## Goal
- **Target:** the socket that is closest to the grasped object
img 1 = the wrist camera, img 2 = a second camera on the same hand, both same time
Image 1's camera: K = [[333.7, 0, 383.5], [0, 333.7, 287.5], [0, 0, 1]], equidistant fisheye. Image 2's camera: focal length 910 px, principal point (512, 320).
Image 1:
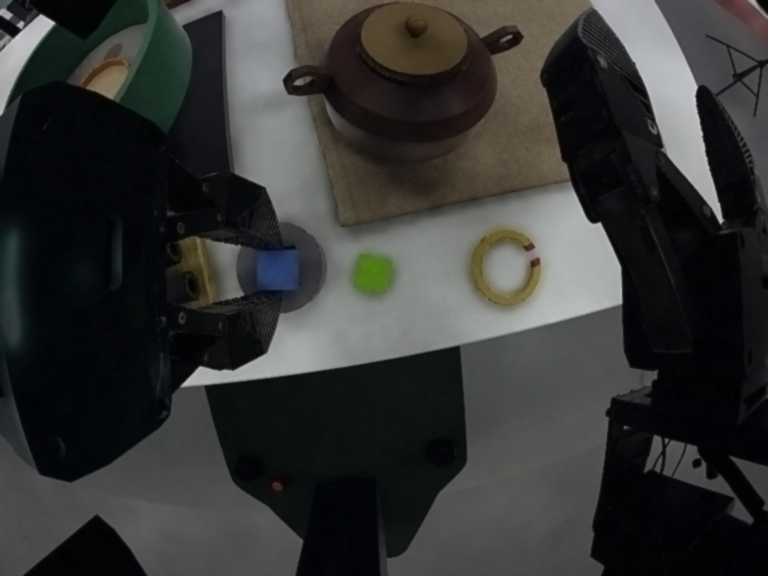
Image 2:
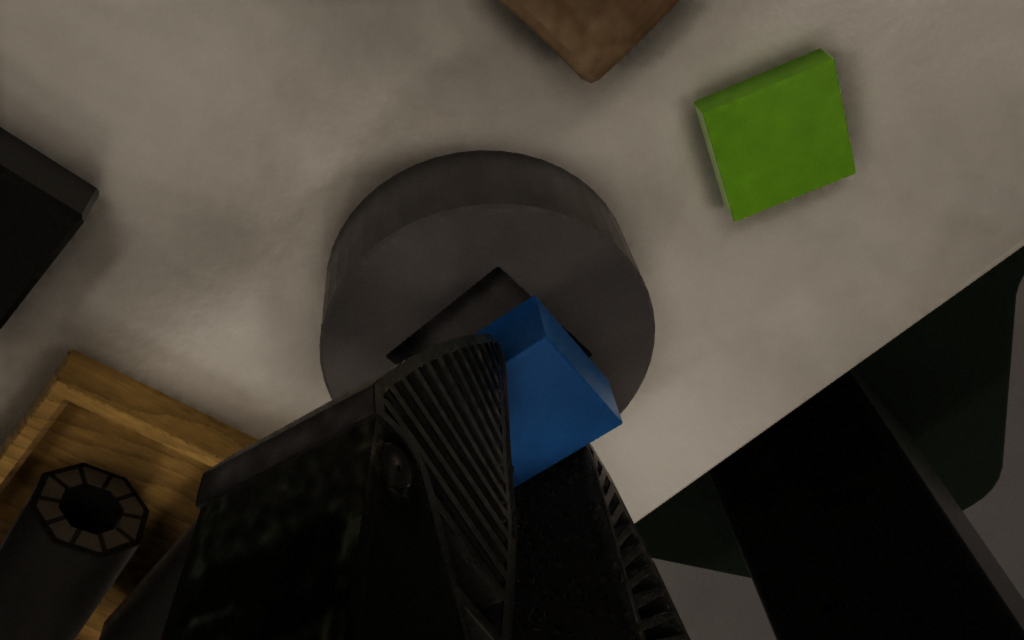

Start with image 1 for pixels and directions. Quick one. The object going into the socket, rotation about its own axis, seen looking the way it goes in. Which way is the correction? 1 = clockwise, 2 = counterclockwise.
2
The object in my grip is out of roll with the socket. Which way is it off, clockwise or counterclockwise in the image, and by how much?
Clockwise, by 6°.
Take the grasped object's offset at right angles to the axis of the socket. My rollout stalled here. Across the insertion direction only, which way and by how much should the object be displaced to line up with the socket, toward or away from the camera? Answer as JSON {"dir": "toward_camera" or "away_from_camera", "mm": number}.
{"dir": "away_from_camera", "mm": 4}
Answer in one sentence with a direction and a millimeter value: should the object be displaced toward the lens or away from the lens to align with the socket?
It should be displaced 4 mm away from the lens.
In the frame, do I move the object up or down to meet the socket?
up
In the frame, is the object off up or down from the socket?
down
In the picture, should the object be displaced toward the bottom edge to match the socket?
No
